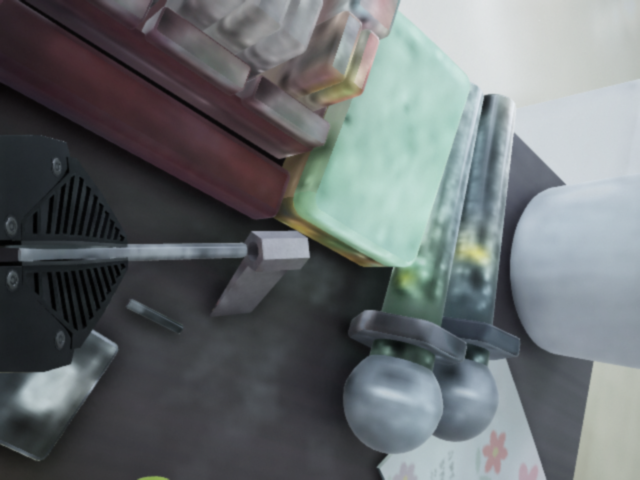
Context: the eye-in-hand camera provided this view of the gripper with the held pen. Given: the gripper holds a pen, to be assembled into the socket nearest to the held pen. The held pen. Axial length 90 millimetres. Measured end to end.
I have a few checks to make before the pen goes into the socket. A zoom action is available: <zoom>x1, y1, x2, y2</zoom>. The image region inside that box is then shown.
<zoom>180, 180, 290, 290</zoom>
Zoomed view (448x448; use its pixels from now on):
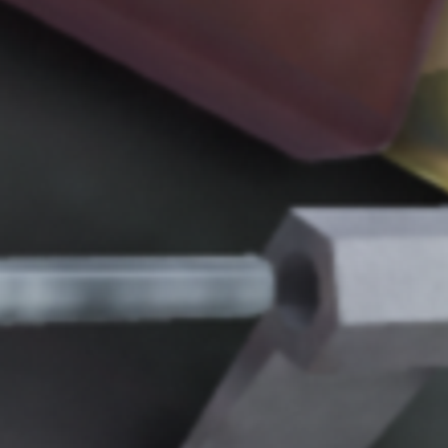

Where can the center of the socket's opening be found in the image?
(297, 291)

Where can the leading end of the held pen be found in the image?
(262, 285)

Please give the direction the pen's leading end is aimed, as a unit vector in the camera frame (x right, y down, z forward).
[0.77, -0.01, 0.64]

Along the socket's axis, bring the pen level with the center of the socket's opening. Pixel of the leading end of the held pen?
(282, 284)

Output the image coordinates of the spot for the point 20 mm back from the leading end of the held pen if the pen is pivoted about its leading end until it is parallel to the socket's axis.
(95, 290)

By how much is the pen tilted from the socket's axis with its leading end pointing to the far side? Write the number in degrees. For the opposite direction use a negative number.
0

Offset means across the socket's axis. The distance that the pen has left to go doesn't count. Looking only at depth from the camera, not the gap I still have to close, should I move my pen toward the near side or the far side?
Toward the near side.
